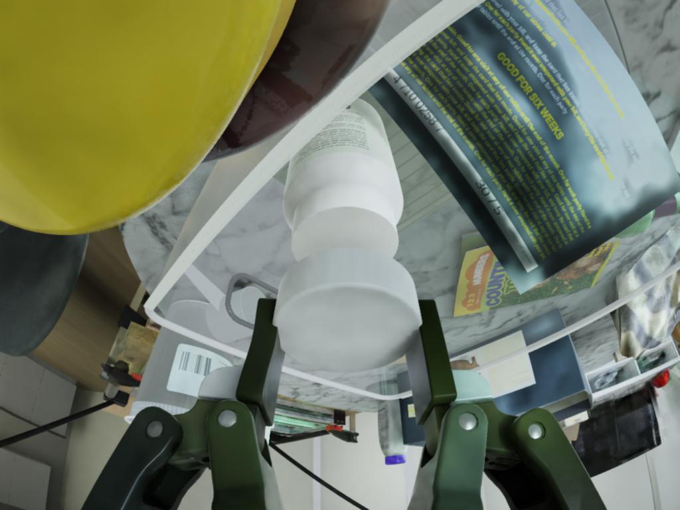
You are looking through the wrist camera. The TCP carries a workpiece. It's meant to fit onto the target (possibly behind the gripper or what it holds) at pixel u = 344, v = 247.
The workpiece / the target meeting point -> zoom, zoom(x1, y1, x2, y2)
zoom(210, 190, 460, 440)
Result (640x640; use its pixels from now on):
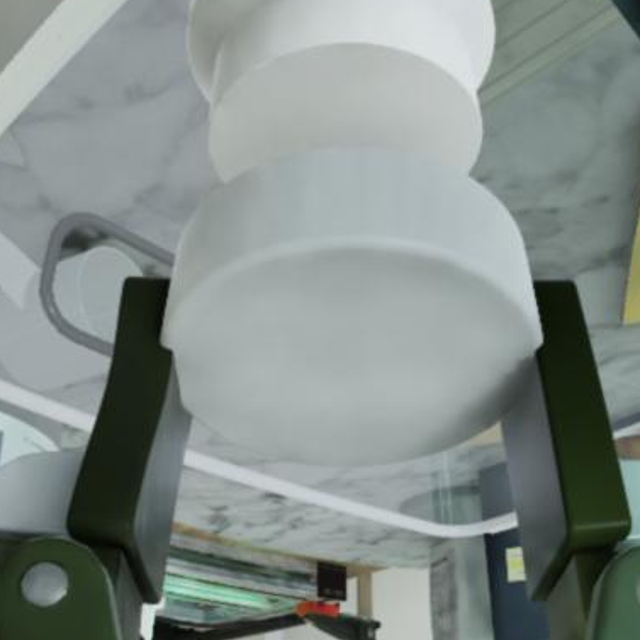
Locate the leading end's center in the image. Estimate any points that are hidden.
(350, 282)
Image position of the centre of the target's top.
(344, 147)
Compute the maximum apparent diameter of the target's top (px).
274 px
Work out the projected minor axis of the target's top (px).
185 px
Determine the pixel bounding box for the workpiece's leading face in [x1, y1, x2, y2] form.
[176, 144, 525, 382]
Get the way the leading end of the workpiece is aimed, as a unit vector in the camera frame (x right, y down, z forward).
[0.01, -0.64, 0.77]
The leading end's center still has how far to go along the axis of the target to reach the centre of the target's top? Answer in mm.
22 mm
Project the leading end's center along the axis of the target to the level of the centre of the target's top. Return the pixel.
(345, 157)
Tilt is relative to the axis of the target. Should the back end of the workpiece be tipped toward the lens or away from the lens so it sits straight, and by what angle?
Away from the lens, 9.1°
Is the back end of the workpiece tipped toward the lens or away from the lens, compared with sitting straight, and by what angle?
Toward the lens, 9.1°
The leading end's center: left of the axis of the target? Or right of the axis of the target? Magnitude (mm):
0 mm
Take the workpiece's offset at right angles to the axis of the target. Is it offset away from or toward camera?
Away
